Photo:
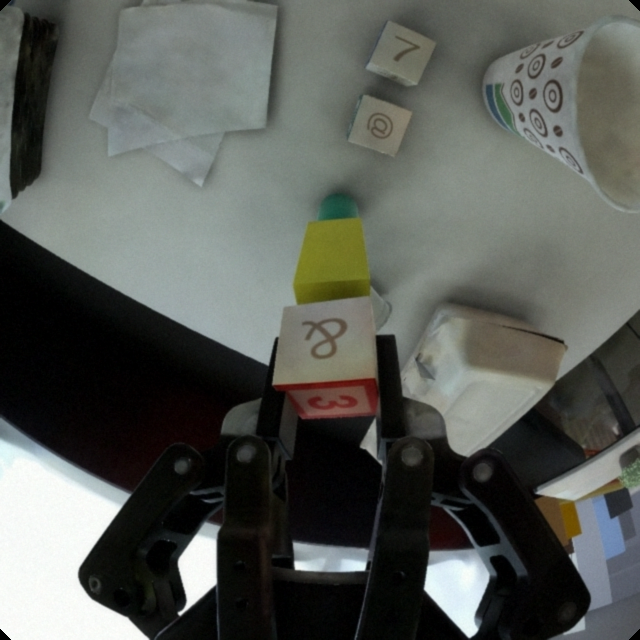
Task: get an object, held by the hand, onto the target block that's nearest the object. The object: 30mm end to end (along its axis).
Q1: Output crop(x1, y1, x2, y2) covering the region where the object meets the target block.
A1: crop(240, 240, 440, 440)
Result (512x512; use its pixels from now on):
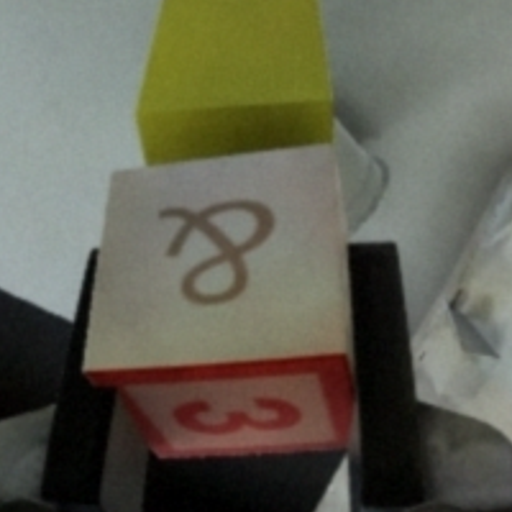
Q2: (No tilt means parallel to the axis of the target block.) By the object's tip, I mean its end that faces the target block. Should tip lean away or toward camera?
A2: away
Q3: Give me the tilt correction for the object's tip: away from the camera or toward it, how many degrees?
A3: Away from the camera, 12°
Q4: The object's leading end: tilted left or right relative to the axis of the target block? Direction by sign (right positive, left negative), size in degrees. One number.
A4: -1
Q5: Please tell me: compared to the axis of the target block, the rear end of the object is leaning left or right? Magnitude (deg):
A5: 1° right
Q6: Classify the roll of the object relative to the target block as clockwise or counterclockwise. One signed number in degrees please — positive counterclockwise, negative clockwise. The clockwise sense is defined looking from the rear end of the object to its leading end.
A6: 6
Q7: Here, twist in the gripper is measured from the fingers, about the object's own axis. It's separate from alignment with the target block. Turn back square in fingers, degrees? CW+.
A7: +8°
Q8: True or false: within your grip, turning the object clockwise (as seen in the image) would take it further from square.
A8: False
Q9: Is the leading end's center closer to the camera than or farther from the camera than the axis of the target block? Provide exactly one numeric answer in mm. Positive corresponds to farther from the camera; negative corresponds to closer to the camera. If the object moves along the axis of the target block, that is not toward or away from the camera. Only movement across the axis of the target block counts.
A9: 0.3
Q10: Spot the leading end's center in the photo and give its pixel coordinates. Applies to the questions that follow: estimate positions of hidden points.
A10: [241, 221]
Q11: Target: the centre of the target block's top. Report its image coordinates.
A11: [242, 185]
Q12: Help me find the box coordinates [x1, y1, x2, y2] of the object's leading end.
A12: [109, 140, 354, 284]
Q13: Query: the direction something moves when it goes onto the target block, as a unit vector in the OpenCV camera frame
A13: [0.06, -0.65, 0.76]
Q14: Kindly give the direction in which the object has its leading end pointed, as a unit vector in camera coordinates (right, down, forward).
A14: [0.04, -0.80, 0.60]
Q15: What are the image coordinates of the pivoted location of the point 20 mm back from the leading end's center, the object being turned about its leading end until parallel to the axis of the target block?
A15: [237, 326]
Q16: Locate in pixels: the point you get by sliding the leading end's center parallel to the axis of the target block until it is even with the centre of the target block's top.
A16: [243, 186]
